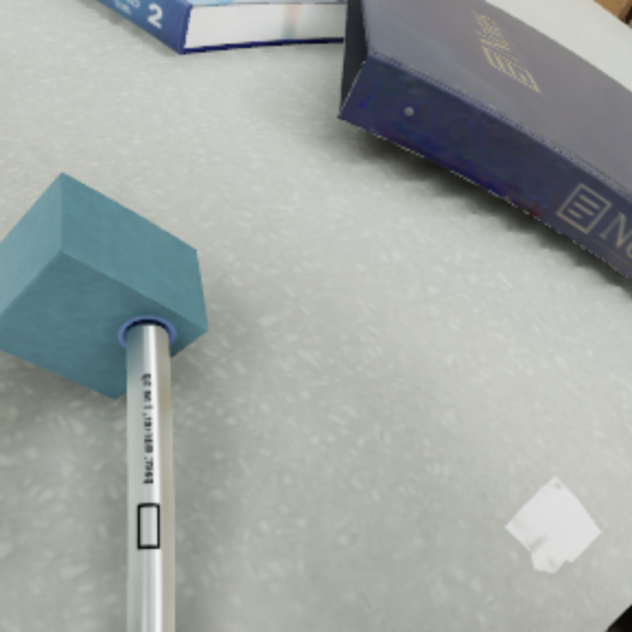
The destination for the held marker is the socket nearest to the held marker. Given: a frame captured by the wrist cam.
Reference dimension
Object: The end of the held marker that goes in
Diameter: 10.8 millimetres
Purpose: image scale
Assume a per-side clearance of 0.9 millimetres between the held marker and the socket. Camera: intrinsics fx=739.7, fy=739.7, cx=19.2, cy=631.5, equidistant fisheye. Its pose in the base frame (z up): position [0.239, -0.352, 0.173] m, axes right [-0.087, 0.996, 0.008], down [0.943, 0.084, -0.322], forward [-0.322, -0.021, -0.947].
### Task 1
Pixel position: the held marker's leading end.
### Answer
(147, 332)
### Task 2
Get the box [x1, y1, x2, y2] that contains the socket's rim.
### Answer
[122, 319, 171, 351]
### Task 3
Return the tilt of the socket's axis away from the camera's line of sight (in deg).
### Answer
48°
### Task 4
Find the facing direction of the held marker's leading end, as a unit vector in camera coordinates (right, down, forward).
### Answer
[0.03, -0.99, 0.15]
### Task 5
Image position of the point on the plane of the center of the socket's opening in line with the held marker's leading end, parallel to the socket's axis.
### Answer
(146, 327)
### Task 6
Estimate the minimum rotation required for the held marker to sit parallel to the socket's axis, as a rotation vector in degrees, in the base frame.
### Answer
[0, -10, 0]
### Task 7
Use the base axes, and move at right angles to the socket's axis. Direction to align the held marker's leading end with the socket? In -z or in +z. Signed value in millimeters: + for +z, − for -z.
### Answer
-3.1
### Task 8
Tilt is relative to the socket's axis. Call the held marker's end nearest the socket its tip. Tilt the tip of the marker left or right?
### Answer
Left
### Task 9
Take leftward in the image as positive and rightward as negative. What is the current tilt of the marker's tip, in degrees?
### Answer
-2°
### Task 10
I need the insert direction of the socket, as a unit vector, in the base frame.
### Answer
[-1.00, -0.05, 0.00]
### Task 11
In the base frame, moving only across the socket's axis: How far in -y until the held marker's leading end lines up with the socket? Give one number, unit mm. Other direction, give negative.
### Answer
-0.6
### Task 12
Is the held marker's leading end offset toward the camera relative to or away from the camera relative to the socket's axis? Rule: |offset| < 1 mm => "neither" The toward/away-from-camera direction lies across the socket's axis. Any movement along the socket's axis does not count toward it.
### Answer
Toward
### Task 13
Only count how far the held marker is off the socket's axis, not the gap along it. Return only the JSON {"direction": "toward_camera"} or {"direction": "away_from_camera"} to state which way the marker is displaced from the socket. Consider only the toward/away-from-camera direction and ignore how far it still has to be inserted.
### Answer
{"direction": "toward_camera"}
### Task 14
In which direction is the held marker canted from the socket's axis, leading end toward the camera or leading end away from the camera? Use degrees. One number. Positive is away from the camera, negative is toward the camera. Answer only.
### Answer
-10
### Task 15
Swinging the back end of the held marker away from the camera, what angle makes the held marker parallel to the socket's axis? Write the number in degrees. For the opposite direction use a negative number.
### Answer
-10
